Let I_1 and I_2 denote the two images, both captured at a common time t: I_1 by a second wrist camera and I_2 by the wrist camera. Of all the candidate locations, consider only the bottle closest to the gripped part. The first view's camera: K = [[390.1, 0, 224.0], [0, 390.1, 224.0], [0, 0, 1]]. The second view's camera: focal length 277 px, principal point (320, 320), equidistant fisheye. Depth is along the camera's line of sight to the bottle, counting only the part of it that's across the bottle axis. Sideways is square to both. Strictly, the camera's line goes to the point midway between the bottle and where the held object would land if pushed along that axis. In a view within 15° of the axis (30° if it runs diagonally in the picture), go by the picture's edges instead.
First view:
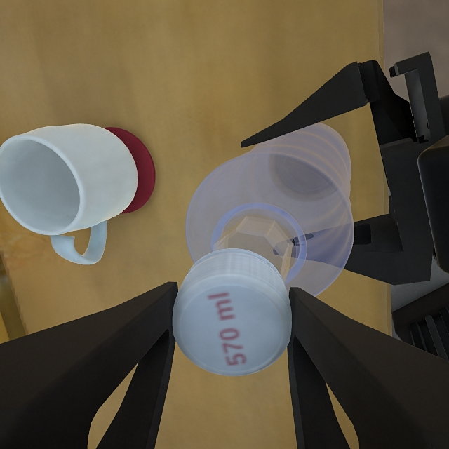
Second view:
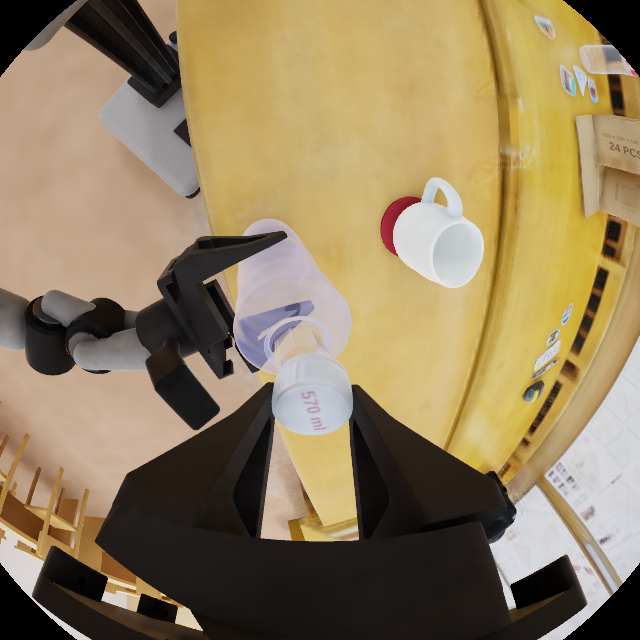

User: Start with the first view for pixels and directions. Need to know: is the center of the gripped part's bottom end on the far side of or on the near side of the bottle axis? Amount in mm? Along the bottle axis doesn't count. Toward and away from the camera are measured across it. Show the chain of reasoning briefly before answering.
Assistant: The first view: leading end at (233, 294), bottle at (247, 265)
The second view: leading end at (312, 381), bottle at (304, 365)
Let g be the gap along the axis, d the offset away from the first view's camera, and s the offset to the right in the first view
s ≈ 0.7 mm
In the first view it looks 9.9 mm out along the axis: 0.46 g + 0.89 d = 9.9
In the second view it looks 8.1 mm out along the axis: 0.65 g - 0.6 d - 0.46 s = 8.1
Solving: g = 15.7 mm, d = 3.0 mm
Final answer: far side, 3.0 mm
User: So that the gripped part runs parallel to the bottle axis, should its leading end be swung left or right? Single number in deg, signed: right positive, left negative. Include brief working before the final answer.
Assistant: Leading end at (233, 294)
10 mm back along its center line: (232, 312)
If it were straight, that would be at (224, 310)
The difference has a component of 7.7 px right
At about 3.5 px/mm, that's 7.7 / 3.5 = 2.2 mm
Its rear end leans asin(2.2 / 10) = 13° that way, so its leading end points left
Final answer: 13
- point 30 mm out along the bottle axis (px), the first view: (222, 309)
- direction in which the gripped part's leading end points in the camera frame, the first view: [0.06, -0.35, 0.94]
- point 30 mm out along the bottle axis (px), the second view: (318, 410)
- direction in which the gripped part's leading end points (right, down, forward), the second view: [-0.01, -0.48, 0.88]
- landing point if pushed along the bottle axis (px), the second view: (305, 360)
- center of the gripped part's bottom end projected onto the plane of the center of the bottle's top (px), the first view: (245, 273)
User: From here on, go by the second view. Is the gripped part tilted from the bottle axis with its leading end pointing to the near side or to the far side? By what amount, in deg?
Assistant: far side, 5°
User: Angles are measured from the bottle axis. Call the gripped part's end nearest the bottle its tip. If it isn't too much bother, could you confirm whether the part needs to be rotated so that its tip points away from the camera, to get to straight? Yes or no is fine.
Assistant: No
